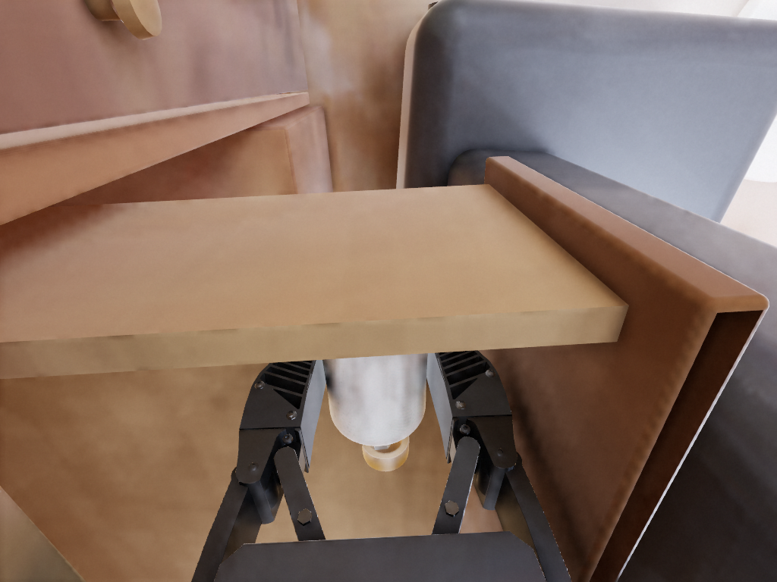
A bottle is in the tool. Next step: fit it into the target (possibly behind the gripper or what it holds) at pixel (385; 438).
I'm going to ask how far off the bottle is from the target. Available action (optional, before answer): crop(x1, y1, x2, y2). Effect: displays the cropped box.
crop(300, 350, 450, 500)
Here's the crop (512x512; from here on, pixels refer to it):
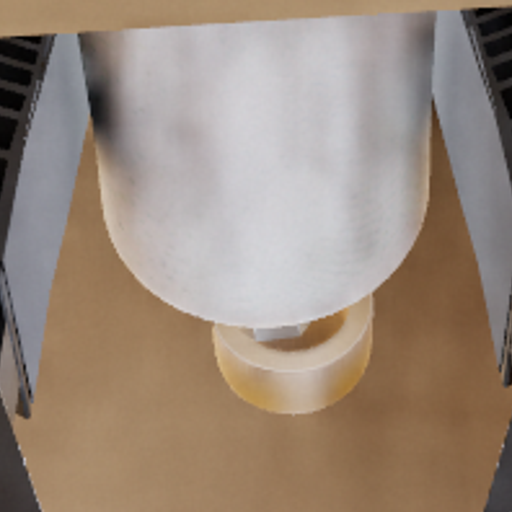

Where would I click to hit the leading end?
(272, 295)

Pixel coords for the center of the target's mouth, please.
(291, 300)

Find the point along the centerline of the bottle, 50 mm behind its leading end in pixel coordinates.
(260, 64)

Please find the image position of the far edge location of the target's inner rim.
(288, 252)

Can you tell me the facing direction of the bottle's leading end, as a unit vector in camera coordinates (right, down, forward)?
[0.02, 0.87, 0.50]

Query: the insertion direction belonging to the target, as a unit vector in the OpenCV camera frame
[0.03, 0.87, 0.49]

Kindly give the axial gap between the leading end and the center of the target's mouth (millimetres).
1.4 mm

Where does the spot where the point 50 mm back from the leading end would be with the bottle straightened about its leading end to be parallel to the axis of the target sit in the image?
(258, 63)

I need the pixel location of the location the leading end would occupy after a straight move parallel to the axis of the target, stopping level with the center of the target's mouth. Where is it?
(272, 300)

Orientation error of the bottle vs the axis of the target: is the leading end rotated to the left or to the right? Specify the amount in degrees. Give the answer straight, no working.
0 degrees

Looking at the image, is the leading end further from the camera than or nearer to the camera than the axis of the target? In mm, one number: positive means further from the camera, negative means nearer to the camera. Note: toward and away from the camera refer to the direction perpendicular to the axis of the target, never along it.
+0.2

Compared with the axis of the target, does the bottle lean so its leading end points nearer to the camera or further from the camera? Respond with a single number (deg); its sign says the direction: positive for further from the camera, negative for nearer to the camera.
0

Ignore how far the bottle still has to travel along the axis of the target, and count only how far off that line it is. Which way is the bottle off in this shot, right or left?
It's off to the left.
